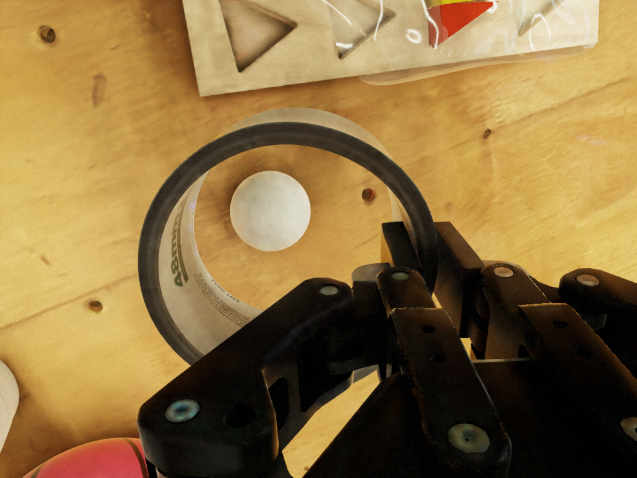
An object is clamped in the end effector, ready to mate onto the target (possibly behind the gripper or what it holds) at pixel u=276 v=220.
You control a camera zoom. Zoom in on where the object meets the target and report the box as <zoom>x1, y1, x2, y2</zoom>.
<zoom>100, 10, 460, 370</zoom>
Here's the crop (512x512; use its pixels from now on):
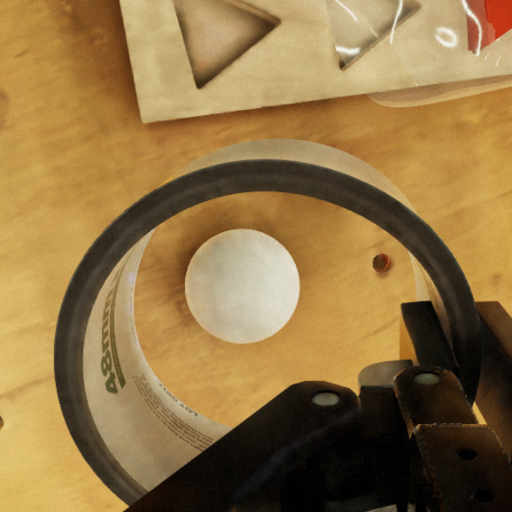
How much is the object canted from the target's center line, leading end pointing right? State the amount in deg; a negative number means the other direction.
12.7
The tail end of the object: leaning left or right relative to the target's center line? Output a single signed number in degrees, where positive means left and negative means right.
12.7
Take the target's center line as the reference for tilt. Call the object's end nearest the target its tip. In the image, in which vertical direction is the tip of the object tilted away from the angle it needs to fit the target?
Up
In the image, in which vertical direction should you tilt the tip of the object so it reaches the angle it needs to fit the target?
Down
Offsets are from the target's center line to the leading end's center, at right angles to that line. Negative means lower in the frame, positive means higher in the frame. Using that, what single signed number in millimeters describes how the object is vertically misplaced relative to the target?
+6.7 mm
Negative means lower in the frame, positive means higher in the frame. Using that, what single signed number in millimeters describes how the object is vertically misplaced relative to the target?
+6.7 mm
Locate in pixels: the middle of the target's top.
(250, 299)
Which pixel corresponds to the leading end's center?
(272, 304)
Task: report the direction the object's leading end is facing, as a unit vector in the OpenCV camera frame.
[-0.01, -0.32, 0.95]
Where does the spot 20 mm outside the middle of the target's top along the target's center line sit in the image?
(260, 314)
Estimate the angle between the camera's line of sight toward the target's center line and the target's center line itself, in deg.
15.6°
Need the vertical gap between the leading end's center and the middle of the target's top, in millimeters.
35.3 mm
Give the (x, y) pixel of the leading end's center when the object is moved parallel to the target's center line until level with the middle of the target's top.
(253, 278)
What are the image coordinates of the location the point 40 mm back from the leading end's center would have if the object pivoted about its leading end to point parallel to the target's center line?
(303, 345)
